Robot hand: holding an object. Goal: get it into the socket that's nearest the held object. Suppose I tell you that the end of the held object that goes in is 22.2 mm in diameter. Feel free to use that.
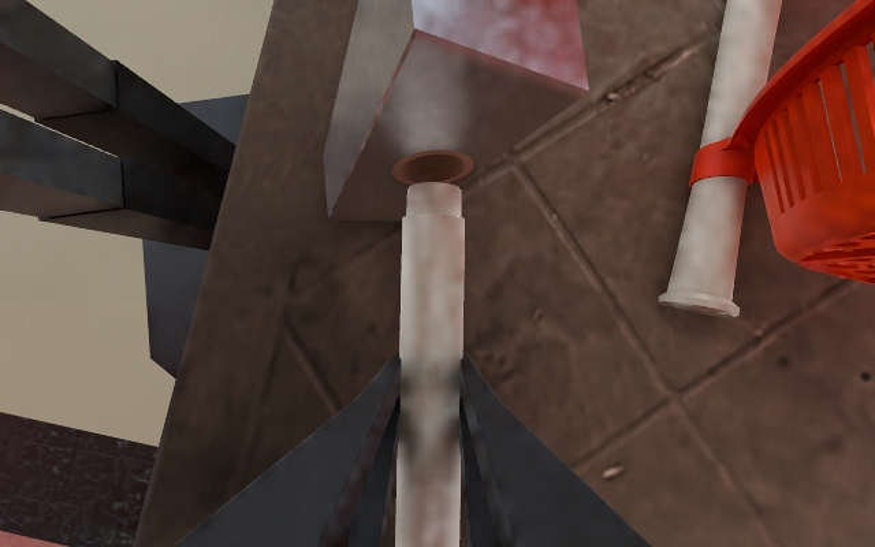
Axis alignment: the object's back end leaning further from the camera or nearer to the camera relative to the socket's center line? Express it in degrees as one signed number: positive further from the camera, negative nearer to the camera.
+6
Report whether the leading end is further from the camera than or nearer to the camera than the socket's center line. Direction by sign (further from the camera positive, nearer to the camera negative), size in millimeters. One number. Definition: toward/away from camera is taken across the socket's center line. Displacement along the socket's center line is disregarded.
-2.9
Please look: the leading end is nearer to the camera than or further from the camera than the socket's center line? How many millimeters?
2.9 mm nearer
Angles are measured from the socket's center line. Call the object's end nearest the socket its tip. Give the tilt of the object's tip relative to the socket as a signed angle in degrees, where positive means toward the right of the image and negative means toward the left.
+7°
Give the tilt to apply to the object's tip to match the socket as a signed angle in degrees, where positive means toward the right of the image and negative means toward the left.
-7°
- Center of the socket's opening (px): (432, 170)
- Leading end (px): (434, 188)
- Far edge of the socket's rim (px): (434, 182)
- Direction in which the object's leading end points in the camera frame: [0.02, -1.00, -0.05]
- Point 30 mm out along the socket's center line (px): (441, 251)
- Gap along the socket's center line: 8.1 mm
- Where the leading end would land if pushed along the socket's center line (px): (432, 166)
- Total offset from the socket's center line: 2.9 mm
